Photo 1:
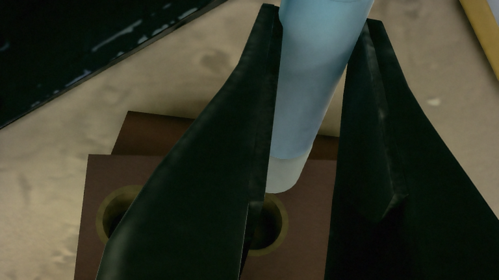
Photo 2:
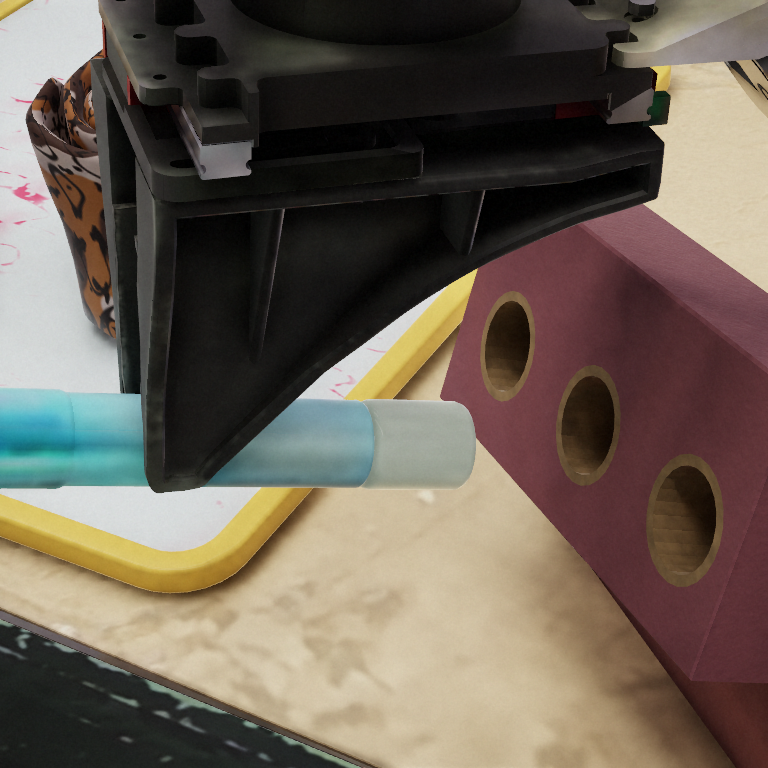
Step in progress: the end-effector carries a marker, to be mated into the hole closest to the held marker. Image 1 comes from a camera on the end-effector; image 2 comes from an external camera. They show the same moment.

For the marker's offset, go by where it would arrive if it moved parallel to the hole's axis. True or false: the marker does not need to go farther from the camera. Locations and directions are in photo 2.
True
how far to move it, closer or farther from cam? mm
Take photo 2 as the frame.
closer, 7 mm
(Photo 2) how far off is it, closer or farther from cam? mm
farther, 7 mm
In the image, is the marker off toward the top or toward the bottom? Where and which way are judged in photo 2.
Bottom
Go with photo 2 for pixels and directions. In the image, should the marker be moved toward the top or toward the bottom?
Top
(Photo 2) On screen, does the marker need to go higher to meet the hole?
Yes
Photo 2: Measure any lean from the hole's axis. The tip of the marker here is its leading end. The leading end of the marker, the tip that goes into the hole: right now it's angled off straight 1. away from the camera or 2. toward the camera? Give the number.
2
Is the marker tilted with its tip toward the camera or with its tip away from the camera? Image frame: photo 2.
It's tilted 2° with its tip toward the camera.
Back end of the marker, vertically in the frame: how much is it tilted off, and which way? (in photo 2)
4°, down
